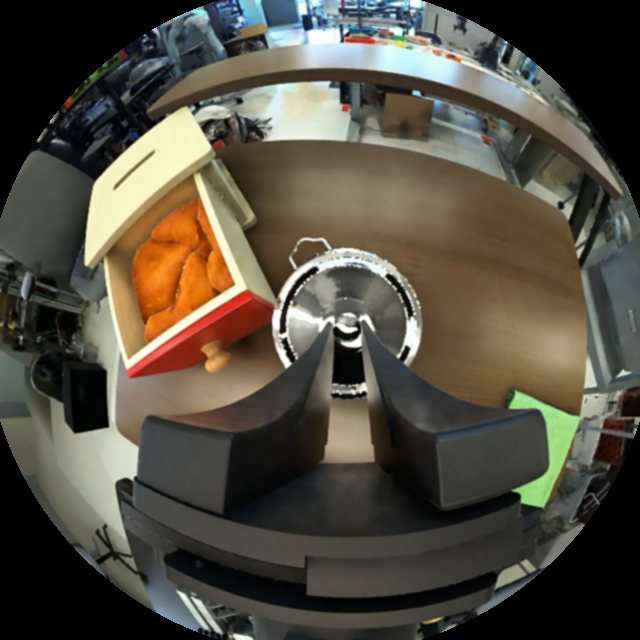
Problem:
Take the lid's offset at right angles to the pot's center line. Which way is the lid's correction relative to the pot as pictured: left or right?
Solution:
Left
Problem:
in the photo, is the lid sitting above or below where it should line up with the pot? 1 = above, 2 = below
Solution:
2
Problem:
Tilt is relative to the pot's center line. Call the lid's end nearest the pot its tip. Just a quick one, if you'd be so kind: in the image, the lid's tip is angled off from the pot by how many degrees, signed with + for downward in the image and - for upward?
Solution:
-13°
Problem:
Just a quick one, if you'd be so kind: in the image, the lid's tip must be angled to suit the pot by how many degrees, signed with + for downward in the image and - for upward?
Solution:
+13°
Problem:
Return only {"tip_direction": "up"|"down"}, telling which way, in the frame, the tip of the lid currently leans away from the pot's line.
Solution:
{"tip_direction": "up"}
